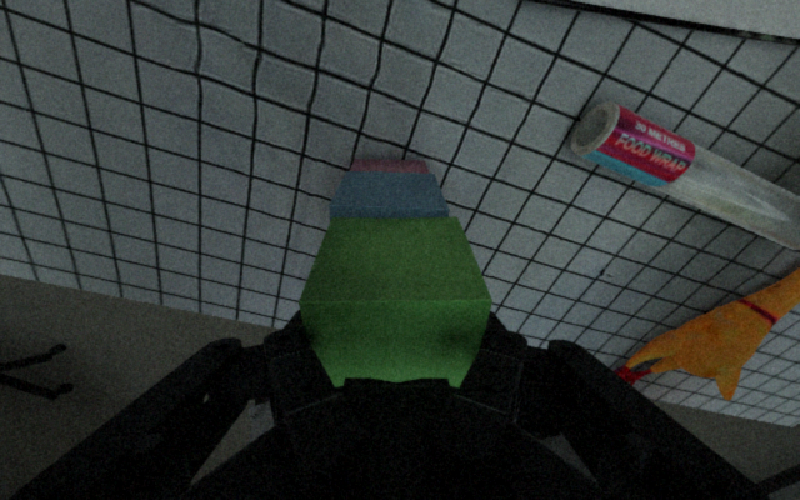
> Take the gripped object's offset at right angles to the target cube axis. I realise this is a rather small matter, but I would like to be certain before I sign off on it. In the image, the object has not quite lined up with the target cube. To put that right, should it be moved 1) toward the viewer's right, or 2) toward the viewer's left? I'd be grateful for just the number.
2
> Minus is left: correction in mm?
-4.8 mm
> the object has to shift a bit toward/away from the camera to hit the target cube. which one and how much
toward, 3.2 mm
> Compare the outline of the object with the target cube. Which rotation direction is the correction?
Clockwise
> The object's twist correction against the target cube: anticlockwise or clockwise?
The twist correction is clockwise.
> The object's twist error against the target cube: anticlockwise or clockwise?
The twist error is anticlockwise.
